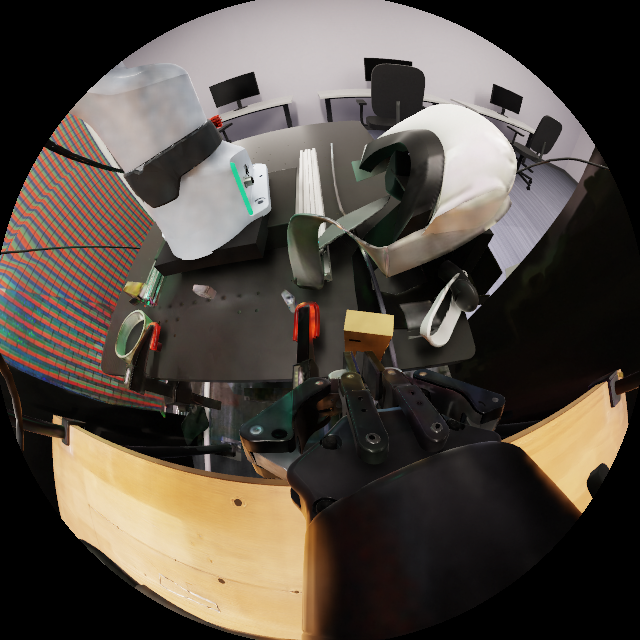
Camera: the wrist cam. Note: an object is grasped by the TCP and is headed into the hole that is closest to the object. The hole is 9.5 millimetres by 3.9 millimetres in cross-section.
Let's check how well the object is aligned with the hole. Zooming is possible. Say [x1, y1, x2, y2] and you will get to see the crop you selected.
[310, 300, 410, 400]
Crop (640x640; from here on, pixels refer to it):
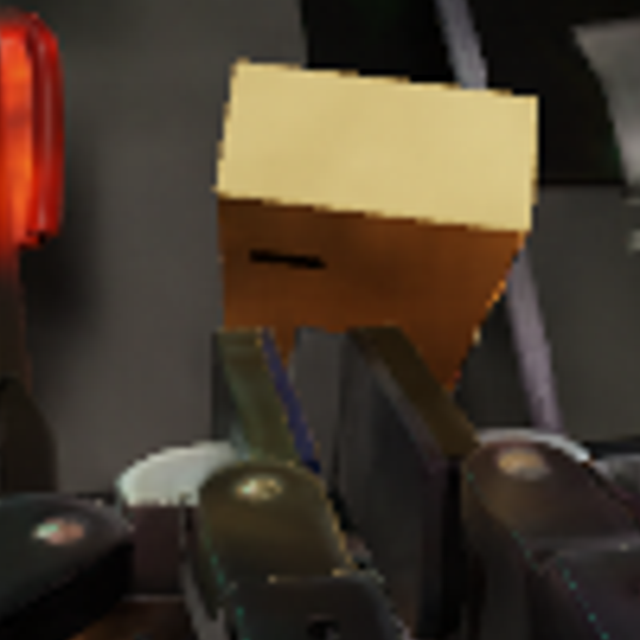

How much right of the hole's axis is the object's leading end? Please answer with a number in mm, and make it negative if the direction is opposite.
6.2

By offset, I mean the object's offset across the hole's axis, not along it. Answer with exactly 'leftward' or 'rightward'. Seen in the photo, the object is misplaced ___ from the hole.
rightward

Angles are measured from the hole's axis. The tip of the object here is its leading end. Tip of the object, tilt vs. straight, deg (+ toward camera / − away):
13.3°

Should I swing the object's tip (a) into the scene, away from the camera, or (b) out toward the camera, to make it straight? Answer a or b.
a

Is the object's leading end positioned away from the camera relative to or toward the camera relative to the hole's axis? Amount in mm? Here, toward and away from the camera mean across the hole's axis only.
Unclear from this view: probably between 1.0 mm toward and 9.0 mm away. A closer look or another angle would help.

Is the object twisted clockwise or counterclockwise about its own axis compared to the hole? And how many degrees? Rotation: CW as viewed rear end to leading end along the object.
Can't tell exactly from this view: probably between 26.0 degrees clockwise and 21.0 degrees counterclockwise. A closer look or another angle would help.

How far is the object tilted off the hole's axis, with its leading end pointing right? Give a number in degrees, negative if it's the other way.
2.4

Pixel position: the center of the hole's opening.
(287, 259)

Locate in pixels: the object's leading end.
(327, 330)

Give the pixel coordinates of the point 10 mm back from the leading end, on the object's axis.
(313, 409)

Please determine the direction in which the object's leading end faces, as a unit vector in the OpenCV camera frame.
[0.20, -0.96, 0.18]

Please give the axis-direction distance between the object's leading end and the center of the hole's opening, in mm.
7.2 mm

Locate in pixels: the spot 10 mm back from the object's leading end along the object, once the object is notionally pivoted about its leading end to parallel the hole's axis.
(317, 407)
